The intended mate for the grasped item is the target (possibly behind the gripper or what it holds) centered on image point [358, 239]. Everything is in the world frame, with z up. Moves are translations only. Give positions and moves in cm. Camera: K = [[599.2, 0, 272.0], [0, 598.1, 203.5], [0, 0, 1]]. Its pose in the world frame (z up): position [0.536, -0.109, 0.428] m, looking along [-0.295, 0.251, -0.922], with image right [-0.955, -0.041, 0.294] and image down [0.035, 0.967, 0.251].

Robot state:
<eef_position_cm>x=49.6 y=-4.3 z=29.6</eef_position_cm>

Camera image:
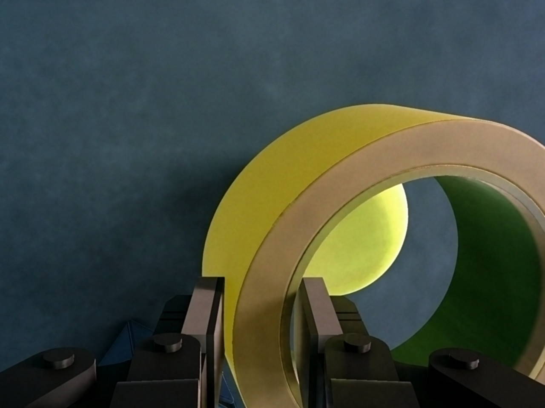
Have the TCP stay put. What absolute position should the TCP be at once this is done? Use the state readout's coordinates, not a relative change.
x=49.6 y=-4.3 z=29.6
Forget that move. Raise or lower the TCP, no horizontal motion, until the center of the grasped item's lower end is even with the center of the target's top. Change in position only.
x=0.0 y=0.0 z=-1.0
